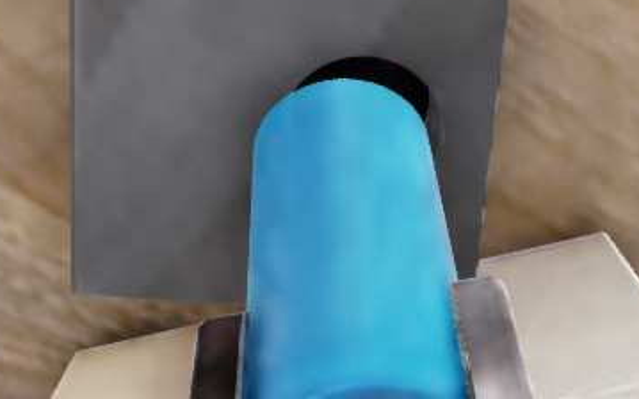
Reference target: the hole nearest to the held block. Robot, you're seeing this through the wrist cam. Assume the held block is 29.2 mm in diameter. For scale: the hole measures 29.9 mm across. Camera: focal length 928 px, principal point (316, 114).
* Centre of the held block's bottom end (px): (341, 150)
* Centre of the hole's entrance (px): (361, 137)
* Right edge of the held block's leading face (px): (428, 143)
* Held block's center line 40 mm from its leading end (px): (356, 335)
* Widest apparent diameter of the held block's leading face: 174 px
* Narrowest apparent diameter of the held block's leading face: 138 px
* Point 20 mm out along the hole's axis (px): (365, 172)
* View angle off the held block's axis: 37.8°
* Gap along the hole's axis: 13 mm
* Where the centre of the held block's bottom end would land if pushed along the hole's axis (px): (340, 128)
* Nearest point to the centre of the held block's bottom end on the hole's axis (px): (364, 159)

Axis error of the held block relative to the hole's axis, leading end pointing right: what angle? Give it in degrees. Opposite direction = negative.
-1.1

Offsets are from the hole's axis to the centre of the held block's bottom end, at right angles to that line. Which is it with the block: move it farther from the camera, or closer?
Move it farther from the camera, 2 mm.

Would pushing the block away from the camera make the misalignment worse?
No

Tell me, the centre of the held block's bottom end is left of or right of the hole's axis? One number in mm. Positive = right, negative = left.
-4

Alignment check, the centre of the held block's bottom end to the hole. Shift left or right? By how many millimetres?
Right, 4 mm

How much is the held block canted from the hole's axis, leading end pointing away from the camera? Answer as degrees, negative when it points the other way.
-20.3
